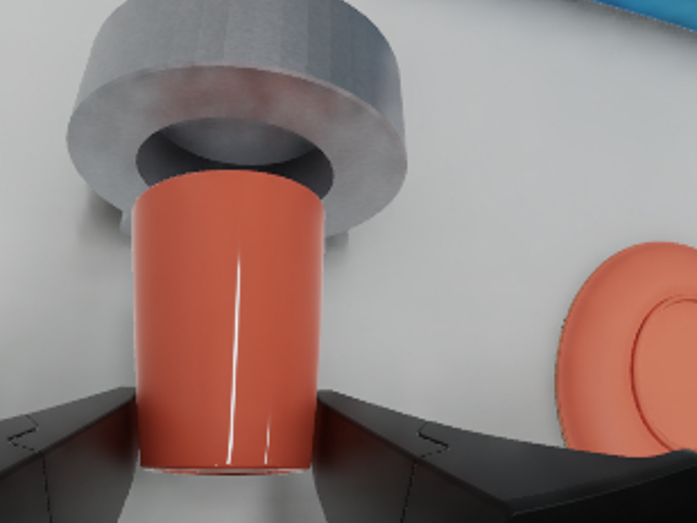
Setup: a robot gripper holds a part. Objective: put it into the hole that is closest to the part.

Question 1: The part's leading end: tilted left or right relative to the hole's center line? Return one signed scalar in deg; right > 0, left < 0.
-6

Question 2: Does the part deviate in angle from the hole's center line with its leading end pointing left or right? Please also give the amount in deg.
Left, 6°

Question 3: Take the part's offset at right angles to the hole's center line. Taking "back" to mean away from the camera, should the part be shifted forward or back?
back

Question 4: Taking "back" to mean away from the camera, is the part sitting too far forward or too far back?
too far forward
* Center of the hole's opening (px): (234, 175)
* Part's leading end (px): (228, 217)
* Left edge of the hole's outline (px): (136, 164)
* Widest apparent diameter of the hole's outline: 198 px
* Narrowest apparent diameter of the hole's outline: 101 px
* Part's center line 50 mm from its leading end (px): (225, 456)
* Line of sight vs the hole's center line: 60°
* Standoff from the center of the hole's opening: 12.6 mm
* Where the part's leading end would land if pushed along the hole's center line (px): (234, 167)
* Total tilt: 6°
